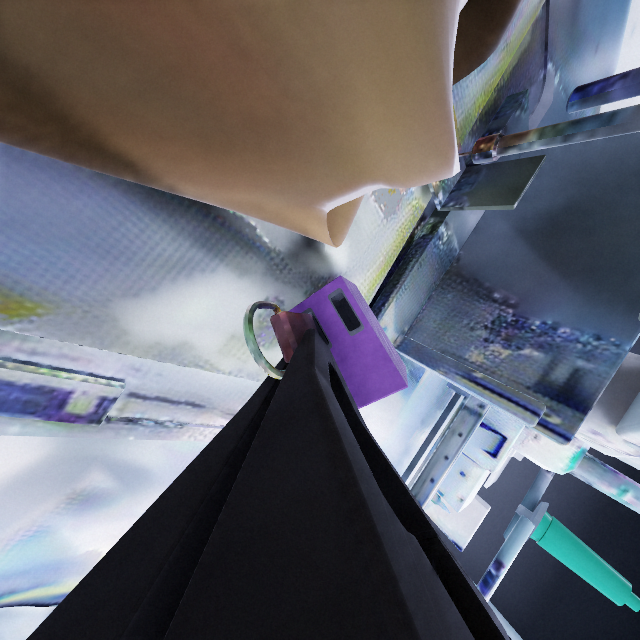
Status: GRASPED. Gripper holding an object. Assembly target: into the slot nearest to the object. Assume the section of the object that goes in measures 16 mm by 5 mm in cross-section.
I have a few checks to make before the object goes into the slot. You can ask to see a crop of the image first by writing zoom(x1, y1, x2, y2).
zoom(200, 240, 350, 390)
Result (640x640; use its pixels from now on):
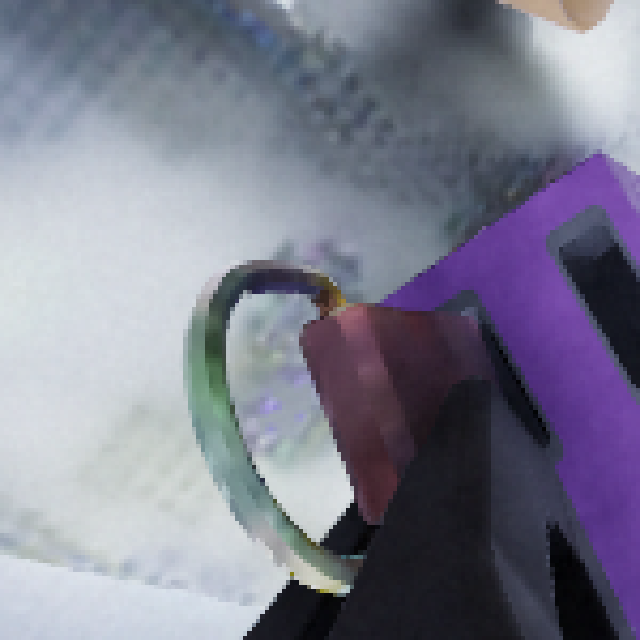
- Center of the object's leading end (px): (481, 392)
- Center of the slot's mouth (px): (492, 386)
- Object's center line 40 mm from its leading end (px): (272, 428)
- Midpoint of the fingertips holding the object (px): (474, 452)
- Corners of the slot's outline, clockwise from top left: (432, 331), (475, 303), (554, 442), (509, 469)
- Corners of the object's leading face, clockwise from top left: (433, 330), (475, 311), (531, 457), (488, 474)
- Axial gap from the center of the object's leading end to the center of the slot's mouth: 2.7 mm
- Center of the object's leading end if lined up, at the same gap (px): (482, 388)
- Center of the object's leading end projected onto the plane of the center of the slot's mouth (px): (491, 390)
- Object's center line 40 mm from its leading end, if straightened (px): (241, 447)
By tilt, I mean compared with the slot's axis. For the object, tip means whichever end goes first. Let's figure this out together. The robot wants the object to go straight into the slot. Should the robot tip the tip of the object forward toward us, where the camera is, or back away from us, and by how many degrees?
Forward toward us, 4 degrees.
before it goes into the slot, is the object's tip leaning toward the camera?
no
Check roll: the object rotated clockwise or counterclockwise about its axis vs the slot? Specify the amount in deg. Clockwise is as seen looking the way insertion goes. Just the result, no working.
Clockwise, 8°
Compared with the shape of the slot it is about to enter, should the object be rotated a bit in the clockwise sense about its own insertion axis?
No
